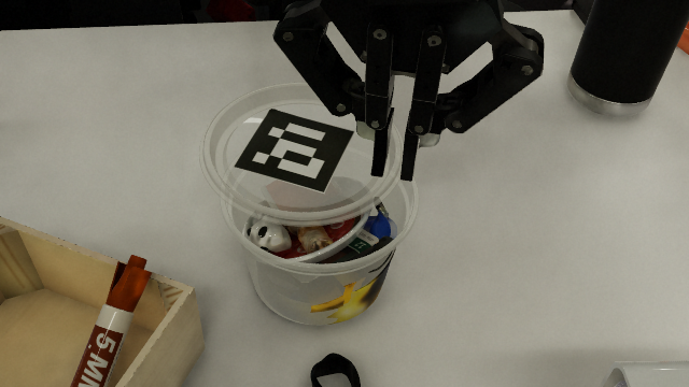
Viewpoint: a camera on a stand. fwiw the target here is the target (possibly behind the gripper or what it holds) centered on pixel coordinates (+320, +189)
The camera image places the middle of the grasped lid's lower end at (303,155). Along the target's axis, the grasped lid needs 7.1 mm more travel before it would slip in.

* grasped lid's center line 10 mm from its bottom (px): (303,142)
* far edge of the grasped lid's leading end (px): (305,99)
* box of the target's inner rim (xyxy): [225, 128, 412, 262]
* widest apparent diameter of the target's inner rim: 189 px
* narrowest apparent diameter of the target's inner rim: 134 px
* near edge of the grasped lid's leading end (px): (300,221)
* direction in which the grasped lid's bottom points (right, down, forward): [-0.06, 0.68, 0.73]
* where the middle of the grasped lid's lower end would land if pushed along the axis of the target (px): (303,163)

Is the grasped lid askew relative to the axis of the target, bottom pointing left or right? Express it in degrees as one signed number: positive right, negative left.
0

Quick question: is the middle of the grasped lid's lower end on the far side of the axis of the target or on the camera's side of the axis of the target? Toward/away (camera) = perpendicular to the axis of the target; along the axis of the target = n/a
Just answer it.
far side

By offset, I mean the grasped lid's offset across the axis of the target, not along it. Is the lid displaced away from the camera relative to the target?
Yes

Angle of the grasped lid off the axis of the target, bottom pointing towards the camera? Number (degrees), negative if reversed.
-1
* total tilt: 1°
